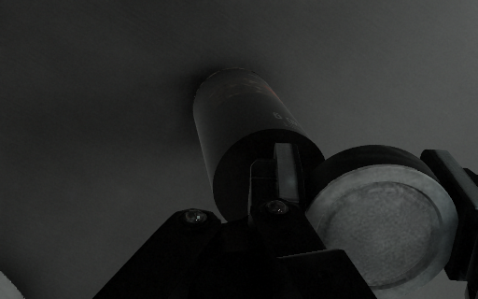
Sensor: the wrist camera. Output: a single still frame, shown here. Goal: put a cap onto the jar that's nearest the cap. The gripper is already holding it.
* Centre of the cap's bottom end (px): [367, 212]
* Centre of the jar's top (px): [271, 184]
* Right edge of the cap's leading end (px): [441, 212]
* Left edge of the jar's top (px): [212, 188]
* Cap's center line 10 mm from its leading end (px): [376, 232]
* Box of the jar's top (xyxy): [212, 128, 327, 236]
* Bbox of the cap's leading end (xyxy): [293, 144, 441, 272]
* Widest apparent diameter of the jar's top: 118 px
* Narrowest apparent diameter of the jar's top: 104 px
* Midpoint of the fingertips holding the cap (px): [352, 172]
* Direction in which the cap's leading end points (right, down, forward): [-0.01, -0.41, 0.91]
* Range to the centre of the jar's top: 18.6 cm
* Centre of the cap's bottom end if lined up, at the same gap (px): [300, 244]
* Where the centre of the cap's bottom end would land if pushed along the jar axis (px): [325, 158]

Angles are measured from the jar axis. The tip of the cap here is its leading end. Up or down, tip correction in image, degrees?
Down 2°

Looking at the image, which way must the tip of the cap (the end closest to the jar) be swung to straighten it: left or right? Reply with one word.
left

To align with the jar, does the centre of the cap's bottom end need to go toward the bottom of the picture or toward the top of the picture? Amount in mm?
8 mm down

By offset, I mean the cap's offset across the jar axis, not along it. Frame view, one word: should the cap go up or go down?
down

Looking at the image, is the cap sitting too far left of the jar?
No

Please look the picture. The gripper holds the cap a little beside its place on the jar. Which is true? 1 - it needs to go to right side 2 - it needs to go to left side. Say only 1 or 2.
2
